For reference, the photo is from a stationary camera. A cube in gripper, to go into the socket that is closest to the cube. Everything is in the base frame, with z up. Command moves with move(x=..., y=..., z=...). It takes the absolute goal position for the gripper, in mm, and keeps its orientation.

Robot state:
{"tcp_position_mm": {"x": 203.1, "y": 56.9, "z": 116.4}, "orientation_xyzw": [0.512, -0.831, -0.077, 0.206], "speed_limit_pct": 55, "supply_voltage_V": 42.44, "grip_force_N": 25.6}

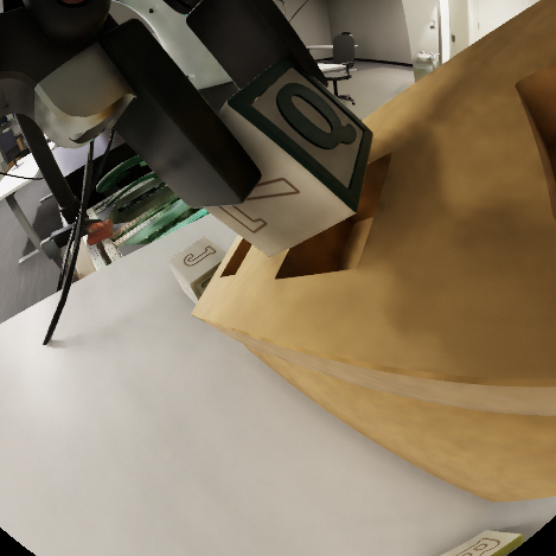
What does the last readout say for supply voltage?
42.44 V

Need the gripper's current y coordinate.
56.9
